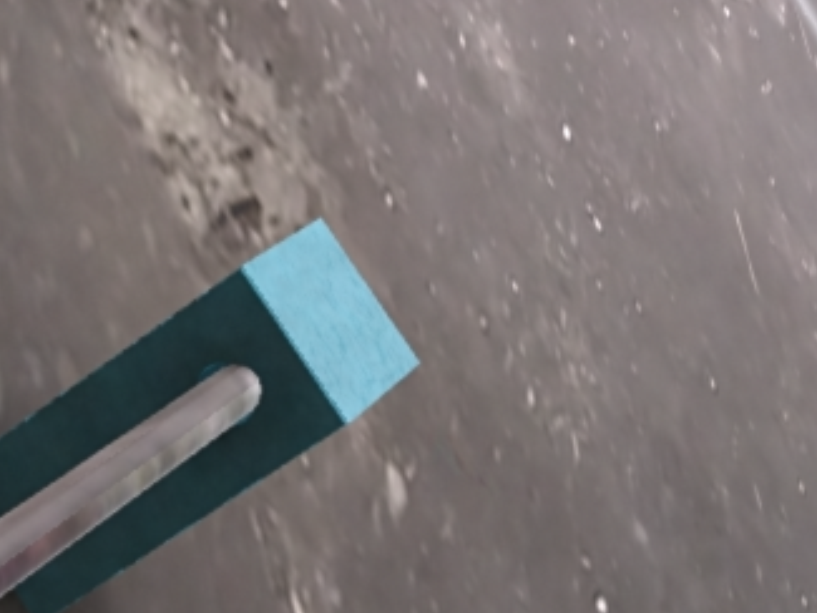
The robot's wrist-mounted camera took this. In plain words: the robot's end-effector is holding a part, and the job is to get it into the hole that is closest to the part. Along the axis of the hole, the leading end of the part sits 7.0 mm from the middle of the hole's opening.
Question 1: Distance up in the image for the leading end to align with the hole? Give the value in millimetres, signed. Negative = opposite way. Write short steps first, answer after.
Leading end at (243, 384), hole at (225, 394)
Gap along the axis ≈ 7.0 mm
Pushed straight in, it lands at (261, 371)
Its miss has a component of 27.8 px up in the image
Scale that way ≈ 6.33 px/mm
Offset = 27.8 / 6.33 = 4.4 mm
Answer: -4.4
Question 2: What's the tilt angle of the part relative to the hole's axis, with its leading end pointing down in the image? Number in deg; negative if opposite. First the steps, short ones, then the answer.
Leading end at (243, 384)
50 mm back along its center line: (89, 500)
If it were straight, that would be at (89, 496)
The difference has a component of 4.4 px down in the image
At about 7.38 px/mm, that's 4.4 / 7.38 = 0.6 mm
Its rear end leans asin(0.6 / 50) = 1° that way, so its leading end points up in the image
Answer: -1
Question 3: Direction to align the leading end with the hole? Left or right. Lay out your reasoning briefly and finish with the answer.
Leading end at (243, 384), hole at (225, 394)
Gap along the axis ≈ 7.0 mm
Pushed straight in, it lands at (261, 371)
Its miss has a component of 36.2 px right
Scale that way ≈ 6.07 px/mm
Offset = 36.2 / 6.07 = 6.0 mm
Answer: left
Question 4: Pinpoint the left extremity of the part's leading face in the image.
(222, 381)
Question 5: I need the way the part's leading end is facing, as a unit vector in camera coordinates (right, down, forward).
[0.41, -0.13, 0.90]
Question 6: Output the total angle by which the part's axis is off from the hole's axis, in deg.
1
